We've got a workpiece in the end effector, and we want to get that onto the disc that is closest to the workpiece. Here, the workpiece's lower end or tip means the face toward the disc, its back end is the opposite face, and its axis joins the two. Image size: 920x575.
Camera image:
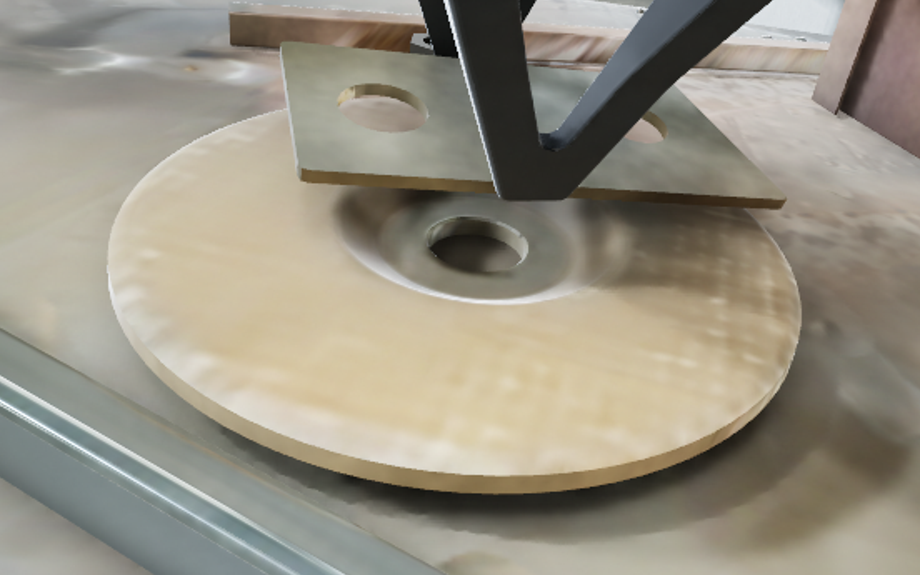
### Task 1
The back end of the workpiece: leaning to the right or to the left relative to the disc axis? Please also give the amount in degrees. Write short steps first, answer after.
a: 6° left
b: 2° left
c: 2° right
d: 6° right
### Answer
Lower end at (535, 132)
10 mm back along its center line: (546, 95)
If it were straight, that would be at (542, 91)
The difference has a component of 4.4 px to the right
At about 4.48 px/mm, that's 4.4 / 4.48 = 1.0 mm
Its back end leans asin(1.0 / 10) = 6° that way, so its lower end points to the left
Final answer: d

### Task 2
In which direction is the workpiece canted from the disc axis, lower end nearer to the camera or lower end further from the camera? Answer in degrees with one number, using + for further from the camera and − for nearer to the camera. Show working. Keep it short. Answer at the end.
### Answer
Lower end at (535, 132)
10 mm back along its center line: (546, 95)
If it were straight, that would be at (542, 91)
The difference has a component of 2.2 px nearer to the camera
At about 1.56 px/mm, that's 2.2 / 1.56 = 1.4 mm
Its back end leans asin(1.4 / 10) = 8° that way, so its lower end points further from the camera
Final answer: 8

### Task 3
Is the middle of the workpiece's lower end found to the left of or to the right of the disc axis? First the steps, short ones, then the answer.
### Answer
Lower end at (535, 132), disc at (482, 216)
Gap along the axis ≈ 15.6 mm
Pushed straight on, it lands at (526, 191)
Its miss has a component of 38.8 px to the right
Scale that way ≈ 4.33 px/mm
Offset = 38.8 / 4.33 = 9.0 mm
Final answer: Right

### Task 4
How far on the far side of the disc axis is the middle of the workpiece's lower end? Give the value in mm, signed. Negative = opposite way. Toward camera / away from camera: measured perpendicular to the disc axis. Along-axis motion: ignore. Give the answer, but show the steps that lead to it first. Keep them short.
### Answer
Lower end at (535, 132), disc at (482, 216)
Gap along the axis ≈ 15.6 mm
Pushed straight on, it lands at (526, 191)
Its miss has a component of 31.2 px further from the camera
Scale that way ≈ 2.06 px/mm
Offset = 31.2 / 2.06 = 15.1 mm
Final answer: 15.1

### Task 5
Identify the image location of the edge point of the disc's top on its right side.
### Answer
(791, 263)

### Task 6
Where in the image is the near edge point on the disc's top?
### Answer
(434, 460)

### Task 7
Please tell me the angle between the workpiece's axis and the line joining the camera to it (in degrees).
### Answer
59°

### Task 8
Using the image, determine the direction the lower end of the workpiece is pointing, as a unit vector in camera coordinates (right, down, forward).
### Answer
[-0.26, 0.76, 0.60]

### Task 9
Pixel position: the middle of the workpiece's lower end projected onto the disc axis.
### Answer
(491, 153)
